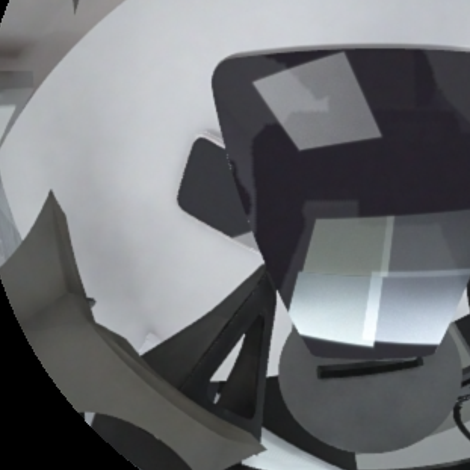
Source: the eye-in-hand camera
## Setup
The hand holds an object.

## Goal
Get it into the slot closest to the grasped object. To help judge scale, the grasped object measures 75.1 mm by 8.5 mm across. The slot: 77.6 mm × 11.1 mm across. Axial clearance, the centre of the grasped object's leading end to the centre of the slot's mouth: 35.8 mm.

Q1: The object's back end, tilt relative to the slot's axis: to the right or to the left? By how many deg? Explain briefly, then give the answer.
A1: Leading end at [373, 353]
50 mm back along its center line: [371, 320]
If it were straight, that would be at [374, 325]
The difference has a component of 2.8 px to the left
At about 2.13 px/mm, that's 2.8 / 2.13 = 1.3 mm
Its back end leans asin(1.3 / 50) = 1° that way, so its leading end points to the right
Answer: left, 1 degree

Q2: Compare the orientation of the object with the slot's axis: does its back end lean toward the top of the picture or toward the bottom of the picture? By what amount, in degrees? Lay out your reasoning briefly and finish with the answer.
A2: Leading end at [373, 353]
50 mm back along its center line: [371, 320]
If it were straight, that would be at [374, 325]
The difference has a component of 5.1 px toward the top of the picture
At about 1.84 px/mm, that's 5.1 / 1.84 = 2.8 mm
Its back end leans asin(2.8 / 50) = 3° that way, so its leading end points toward the bottom of the picture
Answer: up, 3 degrees

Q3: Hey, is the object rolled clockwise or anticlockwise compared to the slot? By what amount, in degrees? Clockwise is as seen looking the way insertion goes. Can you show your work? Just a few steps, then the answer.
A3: Across its leading end, its midline runs from [317, 351] to [429, 350]
Matched to the slot, that would run from [317, 358] to [427, 343]
So it's rolled about 8° clockwise
Answer: clockwise, 8 degrees

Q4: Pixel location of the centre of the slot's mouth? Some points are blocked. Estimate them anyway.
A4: [370, 367]

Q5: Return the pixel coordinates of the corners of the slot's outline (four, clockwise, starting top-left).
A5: [316, 365], [420, 352], [424, 365], [317, 379]

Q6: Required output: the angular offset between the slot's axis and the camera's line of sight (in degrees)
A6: 13 degrees

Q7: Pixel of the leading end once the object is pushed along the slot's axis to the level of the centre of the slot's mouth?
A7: [372, 366]
